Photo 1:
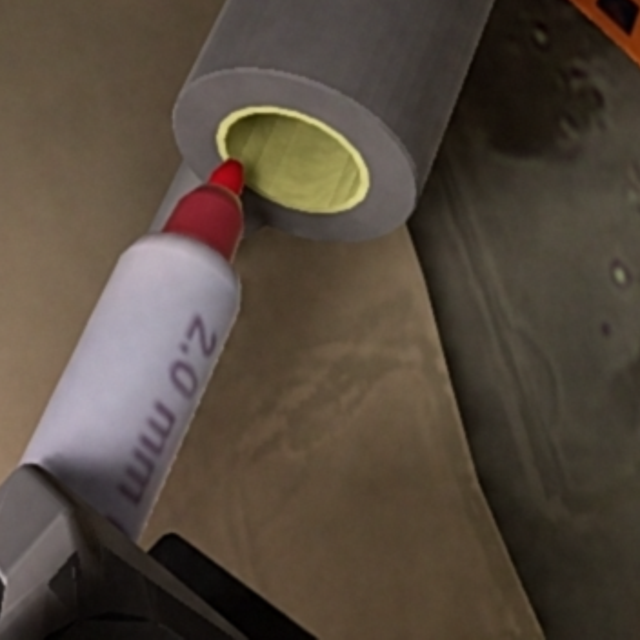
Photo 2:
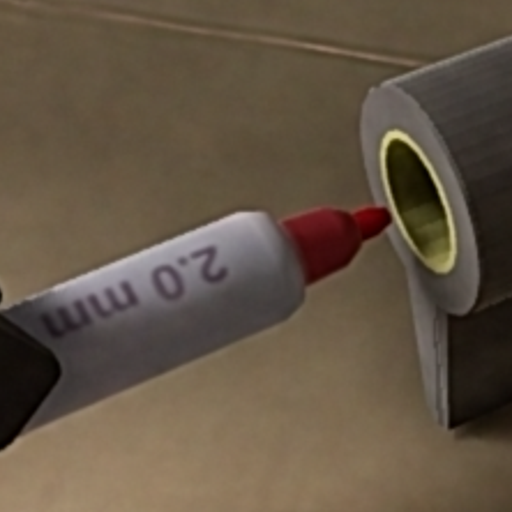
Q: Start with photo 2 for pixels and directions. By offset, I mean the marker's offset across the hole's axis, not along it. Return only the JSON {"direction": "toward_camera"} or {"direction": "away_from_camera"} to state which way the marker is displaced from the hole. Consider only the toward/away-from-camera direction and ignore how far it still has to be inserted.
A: {"direction": "away_from_camera"}
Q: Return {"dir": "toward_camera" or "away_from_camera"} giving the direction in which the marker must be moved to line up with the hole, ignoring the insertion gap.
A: {"dir": "toward_camera"}
